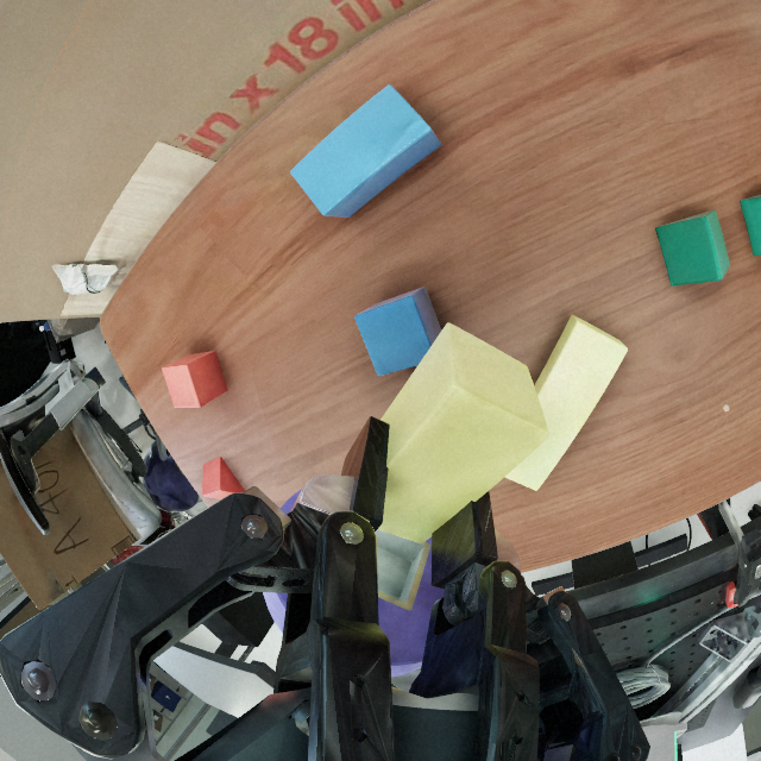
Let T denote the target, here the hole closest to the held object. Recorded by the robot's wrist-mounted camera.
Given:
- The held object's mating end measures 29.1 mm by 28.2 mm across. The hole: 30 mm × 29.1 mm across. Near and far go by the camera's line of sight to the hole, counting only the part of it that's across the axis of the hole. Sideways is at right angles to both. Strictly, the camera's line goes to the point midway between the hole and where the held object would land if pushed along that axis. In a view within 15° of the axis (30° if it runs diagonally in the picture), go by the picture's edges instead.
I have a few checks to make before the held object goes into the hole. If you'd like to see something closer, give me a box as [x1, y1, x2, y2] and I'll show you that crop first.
[120, 240, 590, 710]
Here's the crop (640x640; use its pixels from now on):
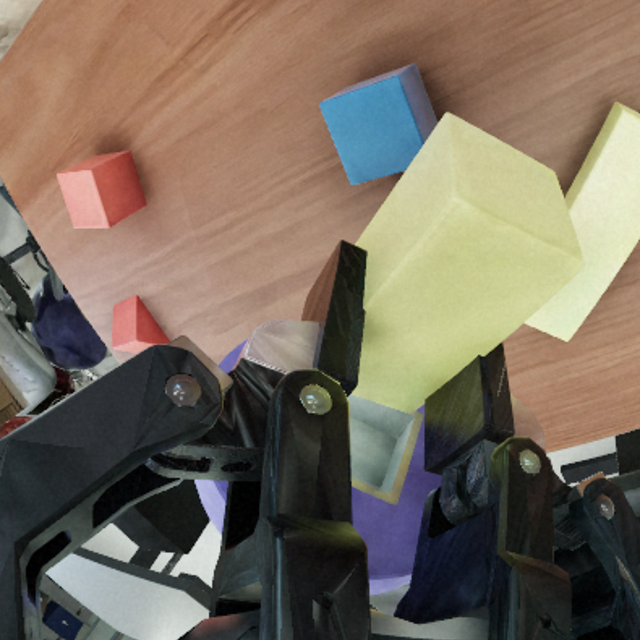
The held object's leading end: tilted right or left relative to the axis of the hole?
left
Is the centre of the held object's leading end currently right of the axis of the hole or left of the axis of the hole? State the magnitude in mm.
left, 9.4 mm
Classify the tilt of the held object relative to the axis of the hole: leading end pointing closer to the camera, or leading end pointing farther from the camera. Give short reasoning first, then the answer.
If it were straight, the held object would be seen about 47° from end-on
It's seen about 41° from end-on
Its back end leans 47 - 41 = 6° closer to the camera, so its leading end points farther from the camera
Answer: farther
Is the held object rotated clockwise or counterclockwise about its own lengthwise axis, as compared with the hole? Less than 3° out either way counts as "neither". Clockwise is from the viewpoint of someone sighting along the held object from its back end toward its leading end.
counterclockwise
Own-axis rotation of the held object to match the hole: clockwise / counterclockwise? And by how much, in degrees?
clockwise, 15°
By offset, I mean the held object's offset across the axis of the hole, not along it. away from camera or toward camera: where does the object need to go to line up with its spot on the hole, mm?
toward camera, 2.6 mm
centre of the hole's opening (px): (357,432)
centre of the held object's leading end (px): (365,349)
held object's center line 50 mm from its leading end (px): (483,219)
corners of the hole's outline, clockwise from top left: (328,376), (414,416), (390,494), (290,448)
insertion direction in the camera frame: [-0.33, 0.82, 0.46]
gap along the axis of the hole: 27.6 mm
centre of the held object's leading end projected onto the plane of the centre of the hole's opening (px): (332,409)
